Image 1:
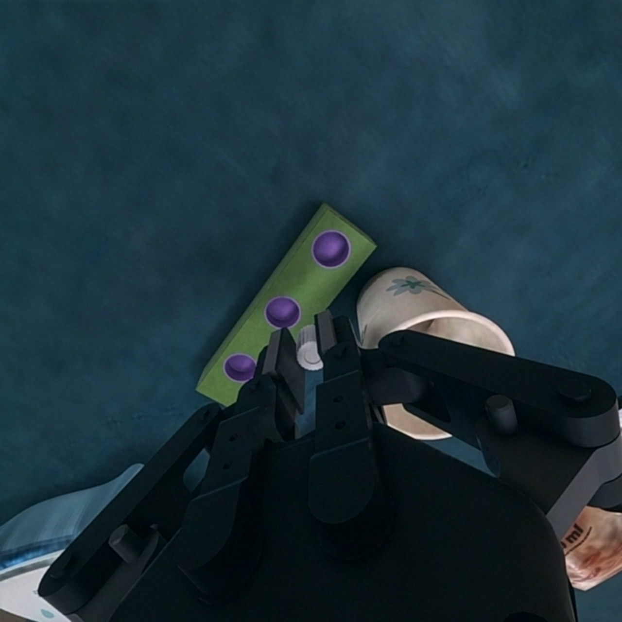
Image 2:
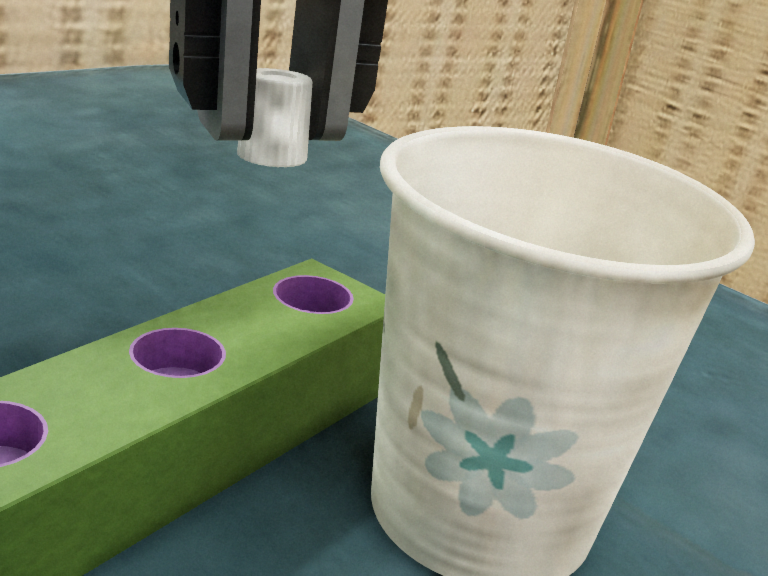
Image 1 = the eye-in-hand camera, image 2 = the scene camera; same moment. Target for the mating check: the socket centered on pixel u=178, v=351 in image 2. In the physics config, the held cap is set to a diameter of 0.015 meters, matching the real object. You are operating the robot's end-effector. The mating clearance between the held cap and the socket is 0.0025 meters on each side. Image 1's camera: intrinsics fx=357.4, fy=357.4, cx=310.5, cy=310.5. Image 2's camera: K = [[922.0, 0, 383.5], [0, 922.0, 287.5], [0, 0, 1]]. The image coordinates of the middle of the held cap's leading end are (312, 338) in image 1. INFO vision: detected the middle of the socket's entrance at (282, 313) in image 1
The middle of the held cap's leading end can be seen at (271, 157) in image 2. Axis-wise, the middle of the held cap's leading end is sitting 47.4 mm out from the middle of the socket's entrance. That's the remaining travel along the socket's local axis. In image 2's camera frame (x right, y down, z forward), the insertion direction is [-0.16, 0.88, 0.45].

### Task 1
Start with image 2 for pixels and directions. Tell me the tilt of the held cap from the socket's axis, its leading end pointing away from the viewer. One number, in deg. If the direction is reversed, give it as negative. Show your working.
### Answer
If it were straight, the held cap would be seen about 71° from end-on
It's seen about 74° from end-on
Its back end leans 74 - 71 = 3° away from the viewer, so its leading end points toward the viewer
=> -3

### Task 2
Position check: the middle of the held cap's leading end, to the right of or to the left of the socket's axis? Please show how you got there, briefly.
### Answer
Leading end at (271, 157), socket at (178, 351)
Gap along the axis ≈ 47.4 mm
Pushed straight in, it lands at (251, 344)
Its miss has a component of 72.7 px to the right
Scale that way ≈ 4.32 px/mm
Offset = 72.7 / 4.32 = 16.8 mm
=> Right

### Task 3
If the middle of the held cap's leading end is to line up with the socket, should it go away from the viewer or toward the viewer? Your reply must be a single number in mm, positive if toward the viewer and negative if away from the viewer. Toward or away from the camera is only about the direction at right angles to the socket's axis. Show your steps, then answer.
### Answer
Image 2: leading end at (271, 157), socket at (178, 351)
Image 1: leading end at (312, 338), socket at (282, 313)
Let g be the gap along the axis, d the offset away from image 2's camera, and s the offset to the right in image 2
s ≈ 16.9 mm
In image 2 it looks 42.9 mm out along the axis: 0.85 g + 0.53 d - 0.02 s = 42.9
In image 1 it looks 11.0 mm out along the axis: 0.42 g - 0.88 d - 0.22 s = 11.0
Solving: g = 47.2 mm, d = 5.8 mm
=> 5.8
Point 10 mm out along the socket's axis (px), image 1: (282, 320)
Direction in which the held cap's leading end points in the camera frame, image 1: [-0.01, -0.35, 0.94]
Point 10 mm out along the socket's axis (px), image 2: (180, 314)
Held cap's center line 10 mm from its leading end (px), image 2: (275, 112)
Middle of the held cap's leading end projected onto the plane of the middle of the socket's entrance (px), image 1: (309, 300)
